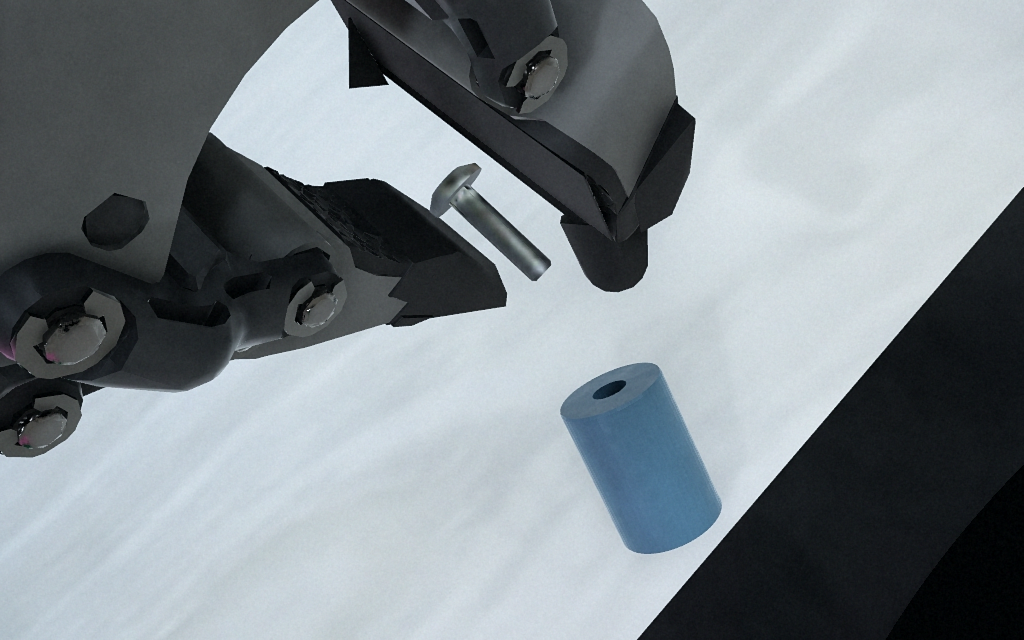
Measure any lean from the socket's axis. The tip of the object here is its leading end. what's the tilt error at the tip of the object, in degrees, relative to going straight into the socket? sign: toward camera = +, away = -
+10°
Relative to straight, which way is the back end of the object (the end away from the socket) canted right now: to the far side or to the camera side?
Far side
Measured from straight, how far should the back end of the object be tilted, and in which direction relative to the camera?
10°, toward the camera
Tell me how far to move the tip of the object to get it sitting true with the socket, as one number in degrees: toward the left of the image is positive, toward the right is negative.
22°
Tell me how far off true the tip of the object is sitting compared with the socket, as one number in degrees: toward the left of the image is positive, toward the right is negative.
-22°
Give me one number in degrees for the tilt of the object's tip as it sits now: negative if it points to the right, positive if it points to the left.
-22°
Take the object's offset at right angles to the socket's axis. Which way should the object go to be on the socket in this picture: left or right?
right
